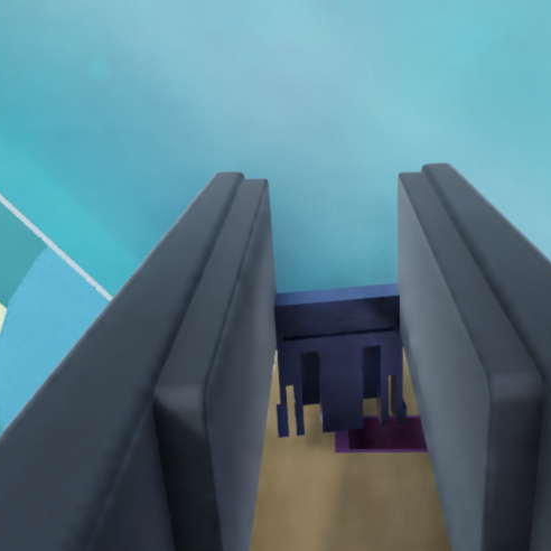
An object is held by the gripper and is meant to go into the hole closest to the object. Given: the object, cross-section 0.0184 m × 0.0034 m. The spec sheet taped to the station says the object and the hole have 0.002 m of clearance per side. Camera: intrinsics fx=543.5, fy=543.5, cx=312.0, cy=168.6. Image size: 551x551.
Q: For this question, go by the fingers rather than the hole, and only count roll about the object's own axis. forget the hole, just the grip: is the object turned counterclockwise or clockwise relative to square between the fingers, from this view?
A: counterclockwise
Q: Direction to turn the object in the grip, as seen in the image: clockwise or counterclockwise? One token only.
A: clockwise
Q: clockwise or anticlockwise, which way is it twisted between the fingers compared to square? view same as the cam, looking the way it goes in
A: anticlockwise
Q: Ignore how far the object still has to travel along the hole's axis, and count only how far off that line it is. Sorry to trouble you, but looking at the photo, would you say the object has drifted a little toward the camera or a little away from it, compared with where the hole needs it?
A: toward
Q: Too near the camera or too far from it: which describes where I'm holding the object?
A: Too near the camera.
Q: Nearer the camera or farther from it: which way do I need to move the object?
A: Farther from it.
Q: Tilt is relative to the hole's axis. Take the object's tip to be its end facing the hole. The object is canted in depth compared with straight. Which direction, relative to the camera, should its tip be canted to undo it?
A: Toward the camera
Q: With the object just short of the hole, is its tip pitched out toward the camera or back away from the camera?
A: Back away from the camera
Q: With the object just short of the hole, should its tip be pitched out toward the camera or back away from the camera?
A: Out toward the camera
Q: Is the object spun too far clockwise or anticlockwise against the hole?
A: anticlockwise
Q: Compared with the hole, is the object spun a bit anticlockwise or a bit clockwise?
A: anticlockwise
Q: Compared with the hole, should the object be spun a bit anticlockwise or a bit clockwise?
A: clockwise
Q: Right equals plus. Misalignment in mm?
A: -12.0 mm
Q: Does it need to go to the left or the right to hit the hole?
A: right
